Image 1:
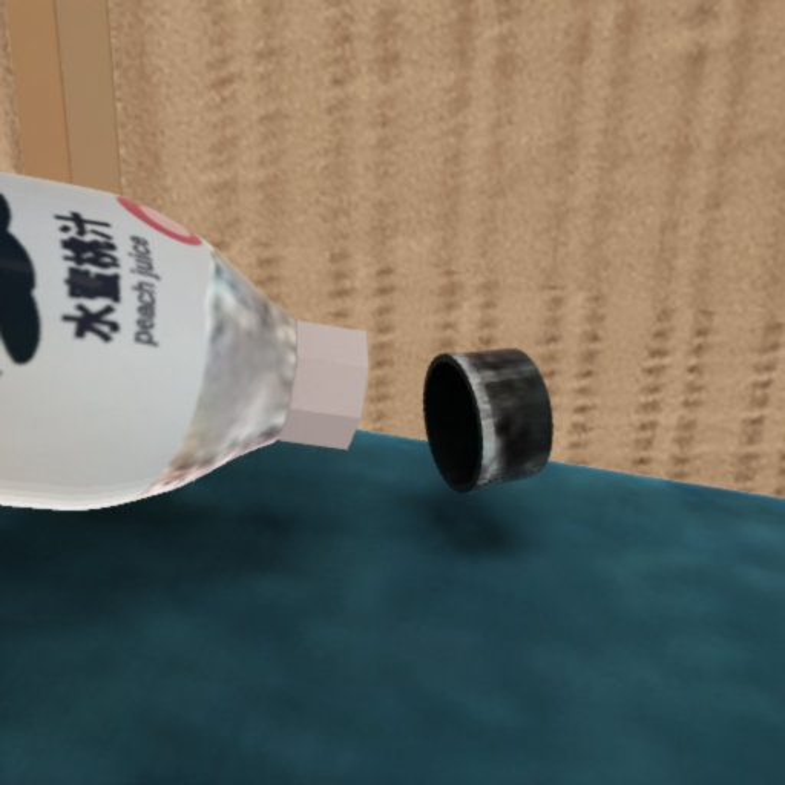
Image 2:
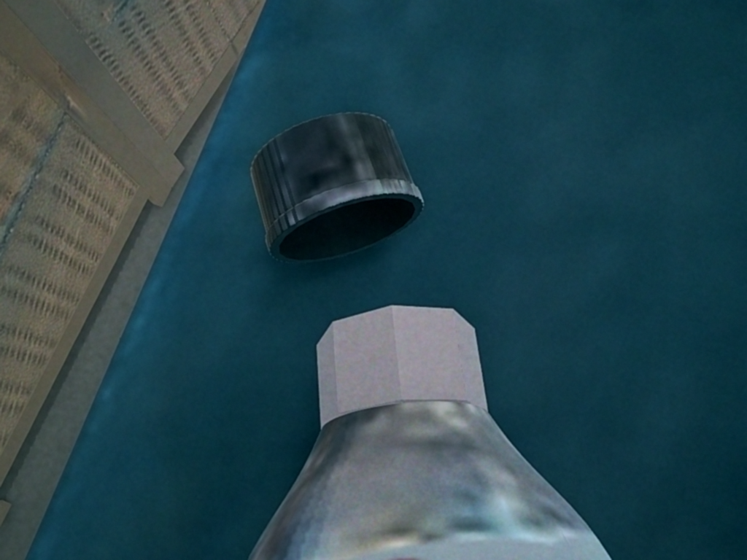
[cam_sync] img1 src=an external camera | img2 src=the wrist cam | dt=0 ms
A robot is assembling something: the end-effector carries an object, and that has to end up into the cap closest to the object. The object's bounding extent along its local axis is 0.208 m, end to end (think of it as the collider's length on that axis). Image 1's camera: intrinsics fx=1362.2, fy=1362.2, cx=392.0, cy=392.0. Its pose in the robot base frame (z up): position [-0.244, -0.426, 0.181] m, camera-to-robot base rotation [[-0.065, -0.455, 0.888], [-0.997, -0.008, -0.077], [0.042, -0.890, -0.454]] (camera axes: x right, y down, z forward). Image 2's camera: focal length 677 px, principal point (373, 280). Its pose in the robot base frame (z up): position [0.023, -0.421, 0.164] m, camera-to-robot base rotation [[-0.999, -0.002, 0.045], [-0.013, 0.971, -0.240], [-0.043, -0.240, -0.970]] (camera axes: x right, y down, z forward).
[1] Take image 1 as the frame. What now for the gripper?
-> Tilt the object's tail end 16° down in the image and 5° towards the camera, pivoting on its leading end. Move the object 11.3 mm down in the image and 8.5 mm away from the camera. Then slide it straight in.
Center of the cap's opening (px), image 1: (451, 423)
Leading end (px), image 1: (351, 388)
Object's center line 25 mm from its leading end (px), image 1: (239, 373)
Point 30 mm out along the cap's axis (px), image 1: (331, 443)
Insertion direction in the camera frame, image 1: [0.92, -0.14, 0.36]
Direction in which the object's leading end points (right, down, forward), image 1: [0.96, 0.14, 0.26]
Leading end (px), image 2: (395, 336)
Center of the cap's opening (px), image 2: (347, 230)
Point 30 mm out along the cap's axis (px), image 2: (393, 368)
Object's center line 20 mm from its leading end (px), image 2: (407, 449)
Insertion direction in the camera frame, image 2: [-0.31, -0.92, 0.24]
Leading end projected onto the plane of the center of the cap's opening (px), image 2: (350, 204)
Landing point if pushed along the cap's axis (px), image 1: (458, 372)

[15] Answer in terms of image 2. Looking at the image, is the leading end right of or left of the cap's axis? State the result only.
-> Right

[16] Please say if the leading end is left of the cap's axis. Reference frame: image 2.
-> No
